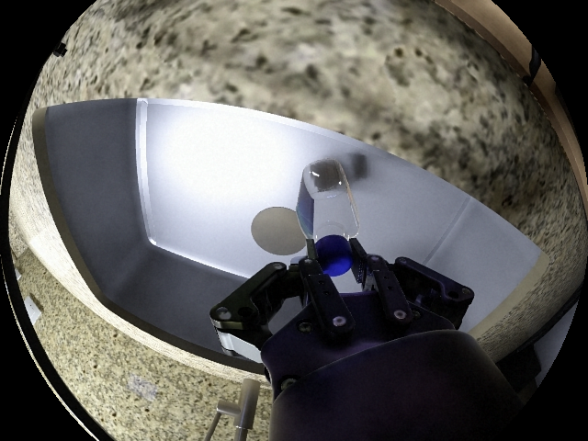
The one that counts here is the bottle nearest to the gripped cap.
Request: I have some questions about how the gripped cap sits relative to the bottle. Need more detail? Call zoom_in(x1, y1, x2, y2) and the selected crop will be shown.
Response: zoom_in(280, 180, 380, 280)
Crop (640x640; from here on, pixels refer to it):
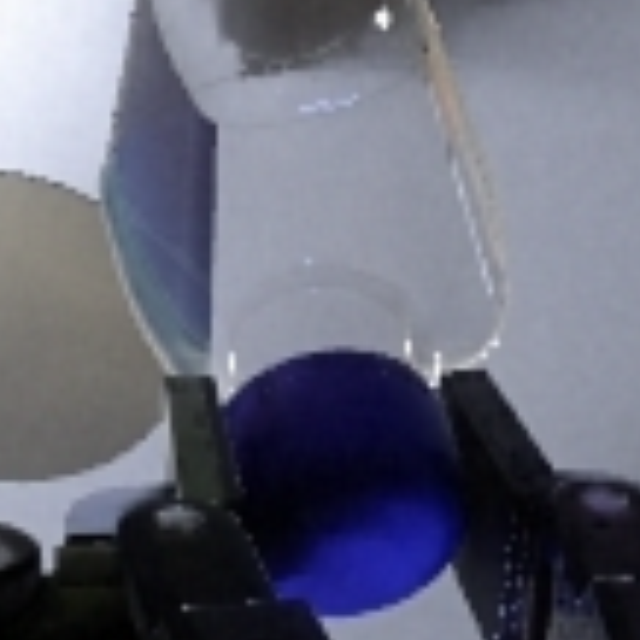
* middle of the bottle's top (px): (322, 379)
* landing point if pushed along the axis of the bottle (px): (322, 369)

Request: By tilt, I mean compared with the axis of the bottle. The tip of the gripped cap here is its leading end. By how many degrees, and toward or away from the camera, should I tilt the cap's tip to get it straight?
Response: 4 degrees, away from the camera.

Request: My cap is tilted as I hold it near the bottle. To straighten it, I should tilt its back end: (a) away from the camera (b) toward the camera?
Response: b
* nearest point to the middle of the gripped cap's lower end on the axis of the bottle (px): (327, 448)
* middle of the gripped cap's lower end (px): (327, 439)
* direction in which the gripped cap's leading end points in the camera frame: [0.00, -0.59, 0.81]
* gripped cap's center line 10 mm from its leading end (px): (339, 495)
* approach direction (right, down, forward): [0.10, -0.54, 0.84]
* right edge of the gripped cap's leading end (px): (445, 421)
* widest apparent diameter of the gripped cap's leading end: 239 px
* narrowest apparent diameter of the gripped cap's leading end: 169 px
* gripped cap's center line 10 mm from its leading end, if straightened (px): (331, 492)

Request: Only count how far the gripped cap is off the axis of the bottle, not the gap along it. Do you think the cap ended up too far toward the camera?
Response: Yes

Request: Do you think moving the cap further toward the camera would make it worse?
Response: Yes

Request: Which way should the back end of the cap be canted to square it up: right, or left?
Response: It should be canted left.

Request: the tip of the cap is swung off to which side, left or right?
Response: left
